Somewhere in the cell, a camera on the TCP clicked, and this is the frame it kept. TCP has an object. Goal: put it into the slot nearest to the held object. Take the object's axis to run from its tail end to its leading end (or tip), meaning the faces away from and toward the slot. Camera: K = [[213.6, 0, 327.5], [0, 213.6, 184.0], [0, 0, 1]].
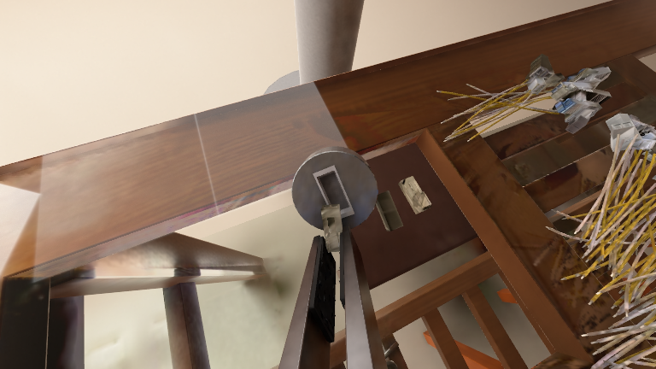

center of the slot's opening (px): (334, 194)
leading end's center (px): (333, 225)
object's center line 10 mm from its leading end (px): (332, 232)
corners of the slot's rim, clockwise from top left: (316, 177), (334, 170), (351, 210), (334, 216)
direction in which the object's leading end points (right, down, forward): [0.09, -0.23, 0.97]
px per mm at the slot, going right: 1.6
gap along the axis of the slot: 6.5 mm
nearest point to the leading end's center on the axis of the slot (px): (334, 198)
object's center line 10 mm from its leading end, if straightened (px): (333, 233)
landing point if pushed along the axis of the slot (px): (333, 220)

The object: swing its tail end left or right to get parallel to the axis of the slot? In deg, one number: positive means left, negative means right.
-2

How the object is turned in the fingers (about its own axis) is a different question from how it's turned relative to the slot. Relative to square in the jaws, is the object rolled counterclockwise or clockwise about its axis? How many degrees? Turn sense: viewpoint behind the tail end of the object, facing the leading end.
15° clockwise

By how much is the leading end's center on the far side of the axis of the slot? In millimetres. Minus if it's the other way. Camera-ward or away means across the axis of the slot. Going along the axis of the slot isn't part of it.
+18.6

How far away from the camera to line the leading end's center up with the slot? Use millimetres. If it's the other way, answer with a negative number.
-18.6

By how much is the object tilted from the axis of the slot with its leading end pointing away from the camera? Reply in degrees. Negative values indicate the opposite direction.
+5

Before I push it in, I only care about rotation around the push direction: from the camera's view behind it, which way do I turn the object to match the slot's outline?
Counterclockwise
